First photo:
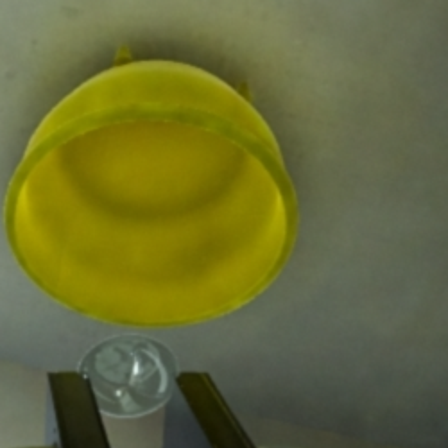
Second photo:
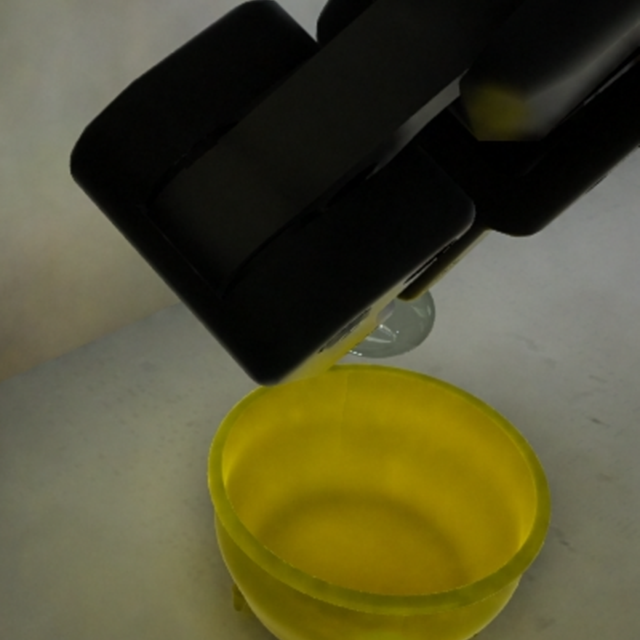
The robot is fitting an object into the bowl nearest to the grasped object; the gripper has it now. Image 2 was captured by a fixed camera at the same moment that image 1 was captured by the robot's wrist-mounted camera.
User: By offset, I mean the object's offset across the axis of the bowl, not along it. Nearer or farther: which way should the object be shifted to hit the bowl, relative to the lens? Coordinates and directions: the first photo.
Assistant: Nearer
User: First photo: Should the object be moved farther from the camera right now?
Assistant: No
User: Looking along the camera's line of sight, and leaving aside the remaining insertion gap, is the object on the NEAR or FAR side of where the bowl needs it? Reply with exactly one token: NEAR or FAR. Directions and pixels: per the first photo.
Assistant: FAR
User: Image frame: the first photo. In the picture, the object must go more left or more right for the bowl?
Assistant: More right
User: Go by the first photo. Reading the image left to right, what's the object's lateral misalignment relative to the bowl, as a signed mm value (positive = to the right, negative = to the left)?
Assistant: -2 mm
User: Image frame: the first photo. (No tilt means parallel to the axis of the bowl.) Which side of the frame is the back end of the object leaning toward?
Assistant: Right
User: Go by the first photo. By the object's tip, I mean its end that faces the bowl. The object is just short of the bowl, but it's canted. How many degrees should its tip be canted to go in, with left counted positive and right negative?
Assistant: -10°
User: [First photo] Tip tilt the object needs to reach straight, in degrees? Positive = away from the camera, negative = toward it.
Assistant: -2°
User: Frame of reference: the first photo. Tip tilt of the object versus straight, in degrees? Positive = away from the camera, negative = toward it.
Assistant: +2°
